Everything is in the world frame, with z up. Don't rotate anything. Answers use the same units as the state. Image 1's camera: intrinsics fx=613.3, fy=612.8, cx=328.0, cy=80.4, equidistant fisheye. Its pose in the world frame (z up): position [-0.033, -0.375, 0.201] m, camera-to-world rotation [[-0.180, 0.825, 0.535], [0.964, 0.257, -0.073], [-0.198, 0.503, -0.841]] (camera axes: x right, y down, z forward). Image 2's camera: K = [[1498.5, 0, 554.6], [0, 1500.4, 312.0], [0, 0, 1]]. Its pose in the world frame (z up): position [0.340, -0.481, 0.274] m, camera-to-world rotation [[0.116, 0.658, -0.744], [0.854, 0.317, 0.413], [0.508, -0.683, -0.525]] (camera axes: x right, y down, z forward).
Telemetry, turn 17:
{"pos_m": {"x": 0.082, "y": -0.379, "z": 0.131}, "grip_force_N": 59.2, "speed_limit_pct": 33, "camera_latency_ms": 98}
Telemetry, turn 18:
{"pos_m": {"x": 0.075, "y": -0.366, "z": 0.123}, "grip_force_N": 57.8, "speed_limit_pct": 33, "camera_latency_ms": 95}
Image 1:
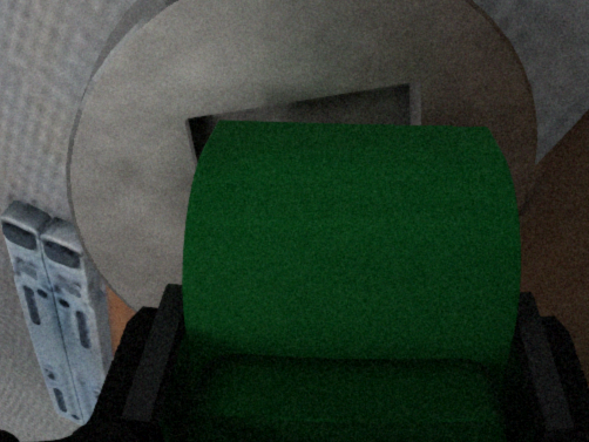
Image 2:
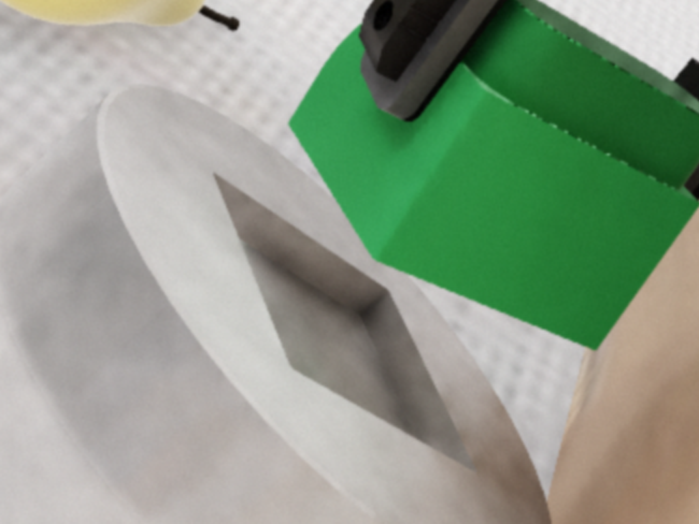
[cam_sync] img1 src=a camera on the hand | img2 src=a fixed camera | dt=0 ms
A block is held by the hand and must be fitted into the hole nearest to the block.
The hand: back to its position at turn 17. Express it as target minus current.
{"x": 0.007, "y": -0.013, "z": 0.008}
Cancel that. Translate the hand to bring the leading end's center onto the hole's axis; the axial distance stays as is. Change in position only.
{"x": 0.006, "y": -0.002, "z": 0.002}
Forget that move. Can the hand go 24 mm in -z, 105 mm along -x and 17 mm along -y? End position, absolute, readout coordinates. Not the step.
{"x": -0.030, "y": -0.383, "z": 0.099}
